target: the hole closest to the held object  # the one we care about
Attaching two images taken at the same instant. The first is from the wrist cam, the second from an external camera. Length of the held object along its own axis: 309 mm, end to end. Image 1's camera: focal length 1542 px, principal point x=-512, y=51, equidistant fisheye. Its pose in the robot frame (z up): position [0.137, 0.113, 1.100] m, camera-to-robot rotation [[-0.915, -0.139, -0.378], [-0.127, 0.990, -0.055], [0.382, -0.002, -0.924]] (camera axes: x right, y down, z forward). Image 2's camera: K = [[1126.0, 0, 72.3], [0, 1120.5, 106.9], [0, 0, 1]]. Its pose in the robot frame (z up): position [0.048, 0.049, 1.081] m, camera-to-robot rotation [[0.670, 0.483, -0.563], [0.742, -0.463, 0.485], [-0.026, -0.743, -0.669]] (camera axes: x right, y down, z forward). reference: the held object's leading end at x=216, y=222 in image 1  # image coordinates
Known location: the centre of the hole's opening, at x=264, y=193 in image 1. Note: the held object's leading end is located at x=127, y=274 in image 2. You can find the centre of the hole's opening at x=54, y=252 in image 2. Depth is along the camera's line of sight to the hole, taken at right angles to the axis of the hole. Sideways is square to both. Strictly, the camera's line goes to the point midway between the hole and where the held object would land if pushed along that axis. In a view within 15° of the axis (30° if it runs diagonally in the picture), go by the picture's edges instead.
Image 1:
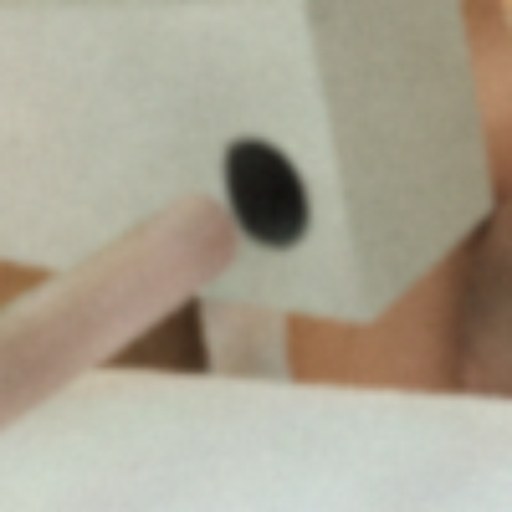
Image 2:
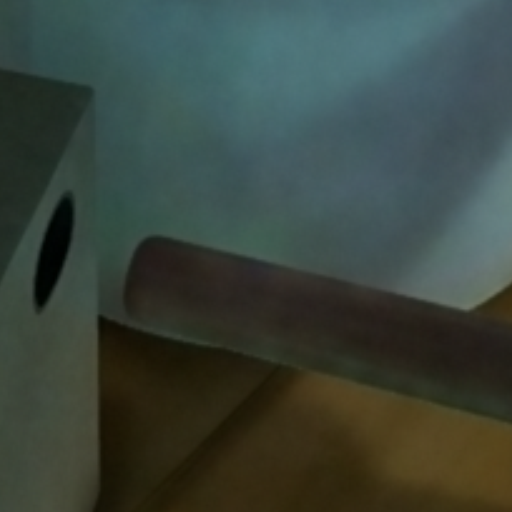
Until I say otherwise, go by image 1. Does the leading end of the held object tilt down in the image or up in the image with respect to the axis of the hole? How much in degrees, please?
1° up

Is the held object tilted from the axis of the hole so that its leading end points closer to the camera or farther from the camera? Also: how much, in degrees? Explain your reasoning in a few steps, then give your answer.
If it were straight, the held object would be seen about 48° from end-on
It's seen about 54° from end-on
Its tail end leans 54 - 48 = 6° farther from the camera, so its leading end points closer to the camera
So: 6° closer
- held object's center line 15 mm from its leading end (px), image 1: x=136, y=280
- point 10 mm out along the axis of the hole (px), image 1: x=218, y=226
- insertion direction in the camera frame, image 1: [0.86, -0.37, 0.36]
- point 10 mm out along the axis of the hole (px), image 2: x=129, y=270
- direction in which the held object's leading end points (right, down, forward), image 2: [-0.96, -0.21, 0.16]
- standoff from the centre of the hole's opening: 9.8 mm
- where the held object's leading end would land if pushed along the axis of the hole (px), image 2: x=53, y=256
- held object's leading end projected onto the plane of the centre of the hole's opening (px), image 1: x=261, y=189
